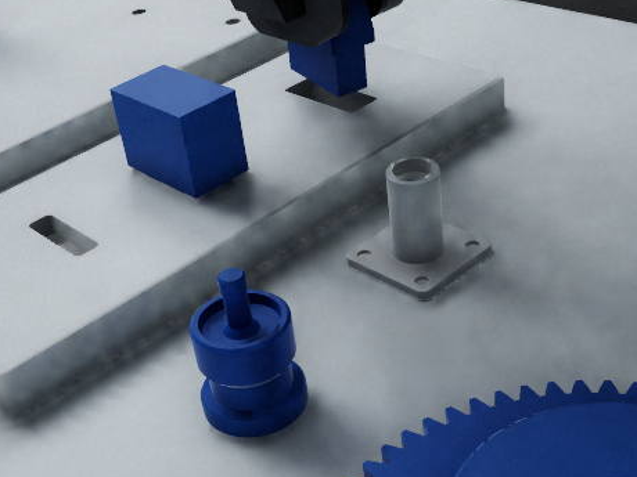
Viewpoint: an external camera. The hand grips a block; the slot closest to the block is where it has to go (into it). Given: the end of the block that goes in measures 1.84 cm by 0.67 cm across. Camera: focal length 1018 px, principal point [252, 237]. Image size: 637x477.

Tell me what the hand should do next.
Turn the block 13.8° anticlockwise, as seen from its back end. Then guide it straight in.
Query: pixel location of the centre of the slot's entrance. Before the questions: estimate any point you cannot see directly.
[330, 93]
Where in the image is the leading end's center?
[327, 77]
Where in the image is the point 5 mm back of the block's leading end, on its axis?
[325, 54]
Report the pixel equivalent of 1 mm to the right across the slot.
5.0
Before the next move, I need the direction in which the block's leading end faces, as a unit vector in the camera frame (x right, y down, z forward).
[0.12, 0.83, 0.54]
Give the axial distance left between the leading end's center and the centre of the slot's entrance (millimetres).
4
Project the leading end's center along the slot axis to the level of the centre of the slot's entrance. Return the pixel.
[329, 94]
